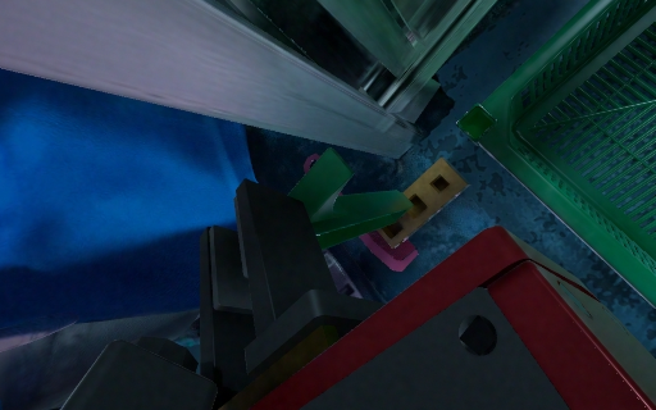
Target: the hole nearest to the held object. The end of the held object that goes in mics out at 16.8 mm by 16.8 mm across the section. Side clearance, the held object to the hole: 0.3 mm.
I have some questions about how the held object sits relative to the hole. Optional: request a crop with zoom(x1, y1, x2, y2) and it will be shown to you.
zoom(330, 160, 460, 290)
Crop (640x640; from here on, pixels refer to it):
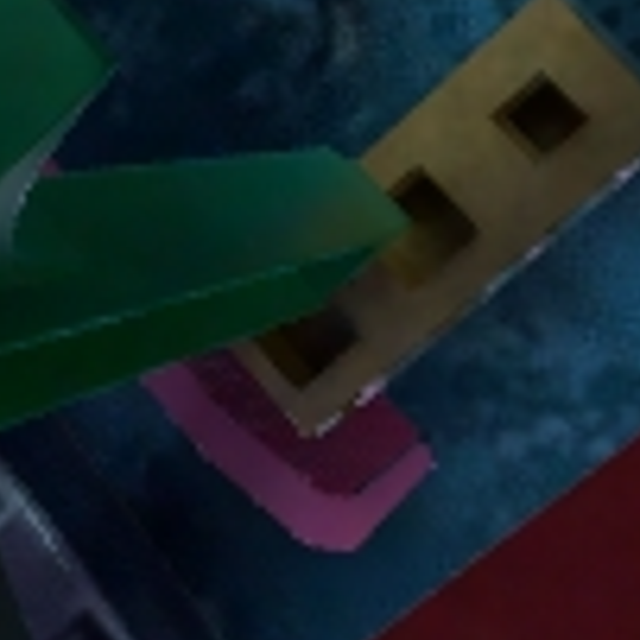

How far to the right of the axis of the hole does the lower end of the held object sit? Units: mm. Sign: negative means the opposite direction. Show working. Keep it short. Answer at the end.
Leading end at [352, 219], hole at [414, 228]
Gap along the axis ≈ 5.8 mm
Pushed straight in, it lands at [361, 218]
Its miss has a component of 53.9 px to the left
Scale that way ≈ 5.32 px/mm
Offset = 53.9 / 5.32 = 10.1 mm
So: -10.1

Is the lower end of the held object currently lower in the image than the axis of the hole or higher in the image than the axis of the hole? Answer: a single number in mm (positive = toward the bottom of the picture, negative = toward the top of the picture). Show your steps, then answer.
Leading end at [352, 219], hole at [414, 228]
Gap along the axis ≈ 5.8 mm
Pushed straight in, it lands at [361, 218]
Its miss has a component of 8.3 px toward the top of the picture
Scale that way ≈ 5.33 px/mm
Offset = 8.3 / 5.33 = 1.6 mm
So: -1.6

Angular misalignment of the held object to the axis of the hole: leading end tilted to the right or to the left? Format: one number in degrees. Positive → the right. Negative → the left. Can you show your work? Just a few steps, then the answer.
Leading end at [352, 219]
50 mm back along its center line: [262, 241]
If it were straight, that would be at [264, 236]
The difference has a component of 2.4 px to the left
At about 6.04 px/mm, that's 2.4 / 6.04 = 0.4 mm
Its rear end leans asin(0.4 / 50) = 0° that way
So: 0

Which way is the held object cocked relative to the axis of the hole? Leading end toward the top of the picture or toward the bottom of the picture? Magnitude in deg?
up, 1°

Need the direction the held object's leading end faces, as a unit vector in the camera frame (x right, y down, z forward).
[0.48, -0.07, 0.87]
